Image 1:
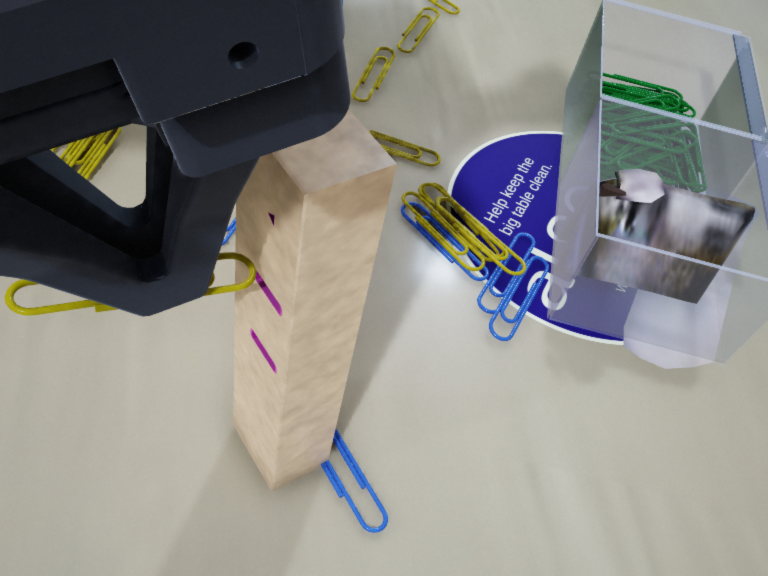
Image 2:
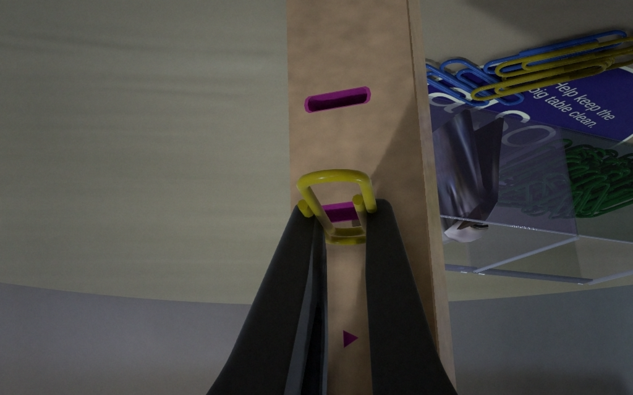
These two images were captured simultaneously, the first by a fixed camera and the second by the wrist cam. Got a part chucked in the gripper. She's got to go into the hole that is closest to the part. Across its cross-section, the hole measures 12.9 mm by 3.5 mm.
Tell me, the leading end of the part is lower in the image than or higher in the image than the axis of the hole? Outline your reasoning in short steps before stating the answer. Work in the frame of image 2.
Leading end at (354, 241), hole at (342, 212)
Gap along the axis ≈ 1.9 mm
Pushed straight in, it lands at (357, 243)
Its miss has a component of 32.6 px down in the image
Scale that way ≈ 4.98 px/mm
Offset = 32.6 / 4.98 = 6.5 mm
Answer: lower
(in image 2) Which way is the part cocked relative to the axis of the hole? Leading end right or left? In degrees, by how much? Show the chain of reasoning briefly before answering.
Leading end at (354, 241)
50 mm back along its center line: (323, 175)
If it were straight, that would be at (251, 141)
The difference has a component of 70.1 px right
At about 7.79 px/mm, that's 70.1 / 7.79 = 9.0 mm
Its rear end leans asin(9.0 / 50) = 10° that way, so its leading end points left
Answer: 10 degrees left
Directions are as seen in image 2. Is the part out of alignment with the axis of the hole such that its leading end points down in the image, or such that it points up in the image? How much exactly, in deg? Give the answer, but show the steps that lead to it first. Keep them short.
Leading end at (354, 241)
50 mm back along its center line: (323, 175)
If it were straight, that would be at (251, 141)
The difference has a component of 39.5 px down in the image
At about 7.64 px/mm, that's 39.5 / 7.64 = 5.2 mm
Its rear end leans asin(5.2 / 50) = 6° that way, so its leading end points up in the image
Answer: 6 degrees up
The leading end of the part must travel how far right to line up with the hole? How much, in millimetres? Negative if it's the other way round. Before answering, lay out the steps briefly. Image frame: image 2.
Leading end at (354, 241), hole at (342, 212)
Gap along the axis ≈ 1.9 mm
Pushed straight in, it lands at (357, 243)
Its miss has a component of 14.2 px right
Scale that way ≈ 5.03 px/mm
Offset = 14.2 / 5.03 = 2.8 mm
Answer: -2.8
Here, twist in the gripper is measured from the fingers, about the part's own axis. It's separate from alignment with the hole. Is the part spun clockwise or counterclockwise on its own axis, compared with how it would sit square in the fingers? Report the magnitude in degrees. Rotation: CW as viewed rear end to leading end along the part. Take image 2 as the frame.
2 degrees counterclockwise
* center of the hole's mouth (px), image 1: (267, 291)
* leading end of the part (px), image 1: (255, 267)
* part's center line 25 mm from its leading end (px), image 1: (140, 284)
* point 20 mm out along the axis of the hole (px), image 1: (185, 323)
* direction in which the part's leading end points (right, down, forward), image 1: [0.88, -0.15, 0.45]
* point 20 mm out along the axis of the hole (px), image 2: (310, 178)
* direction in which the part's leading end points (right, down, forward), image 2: [0.13, 0.22, 0.97]
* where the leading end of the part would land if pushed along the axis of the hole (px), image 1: (262, 265)
